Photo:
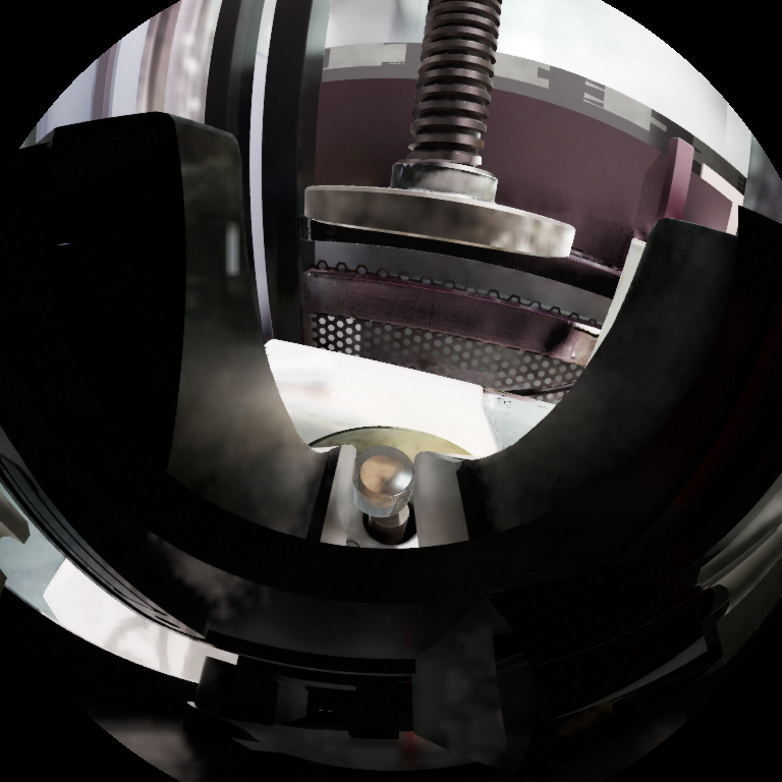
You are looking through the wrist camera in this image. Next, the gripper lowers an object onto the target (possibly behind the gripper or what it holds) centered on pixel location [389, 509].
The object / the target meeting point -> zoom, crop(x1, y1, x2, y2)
crop(320, 430, 430, 540)
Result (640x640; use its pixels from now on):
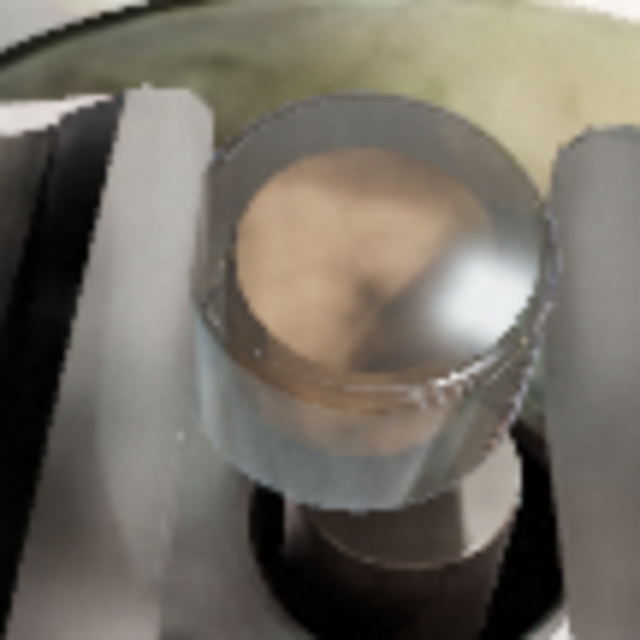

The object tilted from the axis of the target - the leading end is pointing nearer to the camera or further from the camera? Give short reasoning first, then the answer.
If it were straight, the object would be seen about 33° from end-on
It's seen about 28° from end-on
Its tail end leans 33 - 28 = 5° nearer to the camera, so its leading end points further from the camera
Final answer: Further
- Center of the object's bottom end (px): [354, 358]
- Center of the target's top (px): [406, 465]
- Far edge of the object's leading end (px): [375, 217]
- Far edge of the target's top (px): [418, 369]
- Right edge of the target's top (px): [524, 480]
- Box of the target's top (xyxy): [288, 369, 524, 567]
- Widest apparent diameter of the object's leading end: 342 px
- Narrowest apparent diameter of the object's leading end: 296 px
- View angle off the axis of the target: 30°
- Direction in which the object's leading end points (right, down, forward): [-0.09, 0.73, 0.68]
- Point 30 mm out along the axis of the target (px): [444, 241]
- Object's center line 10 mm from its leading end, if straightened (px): [362, 278]
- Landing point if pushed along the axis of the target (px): [342, 461]
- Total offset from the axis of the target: 5.0 mm
